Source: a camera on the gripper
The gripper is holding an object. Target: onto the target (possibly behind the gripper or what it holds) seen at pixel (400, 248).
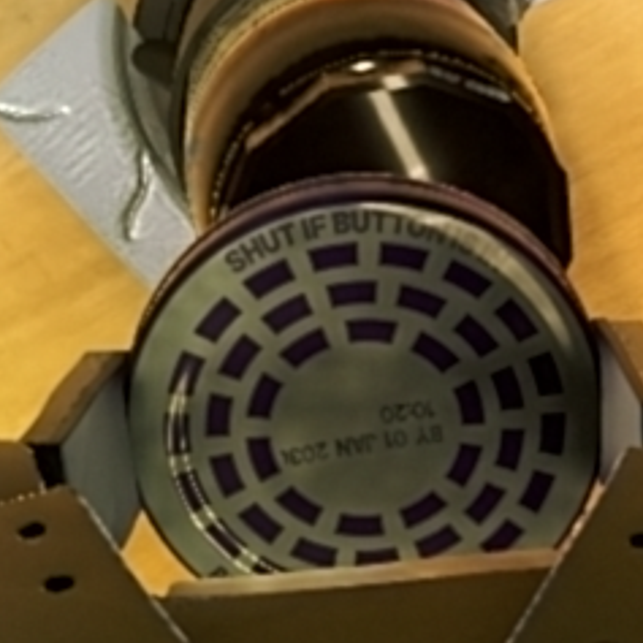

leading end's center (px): (364, 409)
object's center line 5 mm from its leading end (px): (365, 424)
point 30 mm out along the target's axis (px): (432, 334)
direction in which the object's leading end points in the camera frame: [0.04, -0.22, 0.97]
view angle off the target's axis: 25°
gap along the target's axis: 36.2 mm
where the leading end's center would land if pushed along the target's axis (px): (338, 294)
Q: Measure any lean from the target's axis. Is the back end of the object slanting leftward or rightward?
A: It slants leftward.
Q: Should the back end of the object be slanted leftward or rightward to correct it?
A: It should be slanted rightward.
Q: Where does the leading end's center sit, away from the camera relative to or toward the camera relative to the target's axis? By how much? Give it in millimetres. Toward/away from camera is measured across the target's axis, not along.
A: away, 4.9 mm
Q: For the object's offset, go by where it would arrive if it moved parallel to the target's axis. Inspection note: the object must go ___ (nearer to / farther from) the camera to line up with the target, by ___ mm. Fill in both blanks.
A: Nearer to, 4.9 mm
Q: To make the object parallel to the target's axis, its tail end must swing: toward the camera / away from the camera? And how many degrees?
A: away, 10°
